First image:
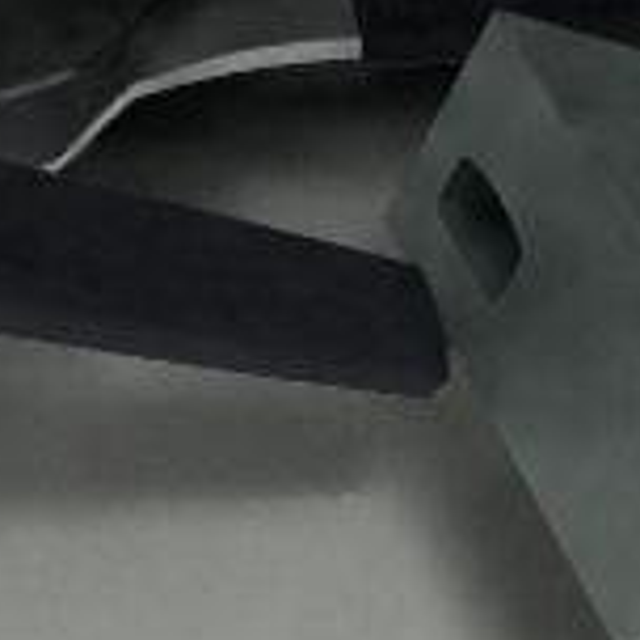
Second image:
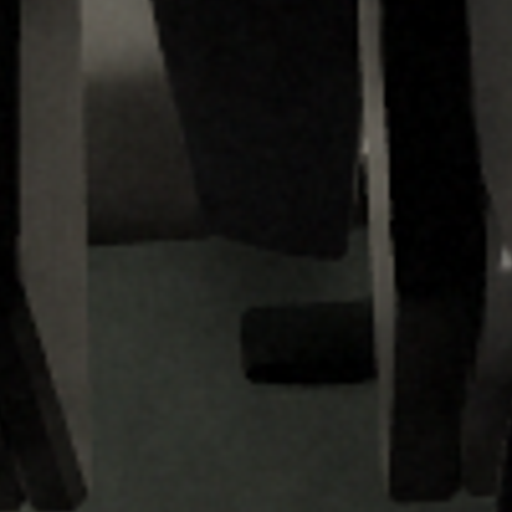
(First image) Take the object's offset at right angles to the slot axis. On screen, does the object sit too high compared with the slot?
No
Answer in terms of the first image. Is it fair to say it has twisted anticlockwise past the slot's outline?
No
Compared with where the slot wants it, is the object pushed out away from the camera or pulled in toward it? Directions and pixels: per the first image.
Pushed out
